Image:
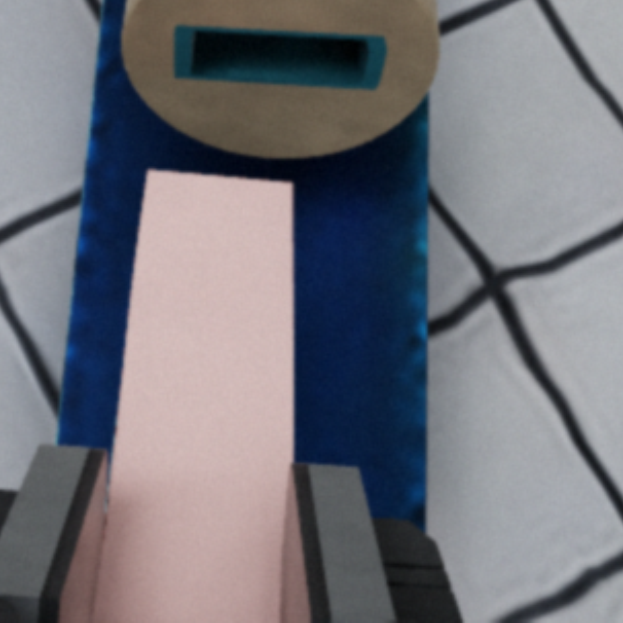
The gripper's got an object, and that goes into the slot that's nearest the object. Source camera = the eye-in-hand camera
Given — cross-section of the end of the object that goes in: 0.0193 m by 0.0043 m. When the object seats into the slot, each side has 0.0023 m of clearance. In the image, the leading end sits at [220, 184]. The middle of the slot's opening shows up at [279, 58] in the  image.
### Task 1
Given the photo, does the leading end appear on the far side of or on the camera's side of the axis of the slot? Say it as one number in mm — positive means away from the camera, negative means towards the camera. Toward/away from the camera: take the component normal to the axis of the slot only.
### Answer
5.3

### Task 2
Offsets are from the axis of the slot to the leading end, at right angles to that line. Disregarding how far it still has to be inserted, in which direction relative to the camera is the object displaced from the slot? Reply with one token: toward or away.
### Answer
away
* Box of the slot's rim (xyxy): [190, 29, 370, 85]

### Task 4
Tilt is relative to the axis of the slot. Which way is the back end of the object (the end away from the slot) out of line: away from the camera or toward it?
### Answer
Toward it

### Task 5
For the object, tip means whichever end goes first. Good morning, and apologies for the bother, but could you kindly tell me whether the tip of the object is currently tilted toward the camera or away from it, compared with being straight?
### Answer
Away
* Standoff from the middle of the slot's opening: 18.1 mm
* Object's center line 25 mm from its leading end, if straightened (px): [208, 350]
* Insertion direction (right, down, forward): [0.06, -0.71, 0.70]

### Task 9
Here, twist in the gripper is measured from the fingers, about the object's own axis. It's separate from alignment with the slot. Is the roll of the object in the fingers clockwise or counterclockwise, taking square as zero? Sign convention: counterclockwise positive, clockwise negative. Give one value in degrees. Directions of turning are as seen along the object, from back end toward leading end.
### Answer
0.0
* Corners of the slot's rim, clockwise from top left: [191, 29], [370, 40], [364, 85], [190, 74]

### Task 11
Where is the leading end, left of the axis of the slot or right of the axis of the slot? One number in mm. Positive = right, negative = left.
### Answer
-6.9

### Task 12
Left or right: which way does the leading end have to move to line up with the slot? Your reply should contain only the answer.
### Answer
Right
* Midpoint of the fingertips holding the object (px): [189, 579]

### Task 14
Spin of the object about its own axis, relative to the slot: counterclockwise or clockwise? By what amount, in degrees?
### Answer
1.1° clockwise
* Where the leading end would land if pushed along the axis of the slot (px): [227, 81]
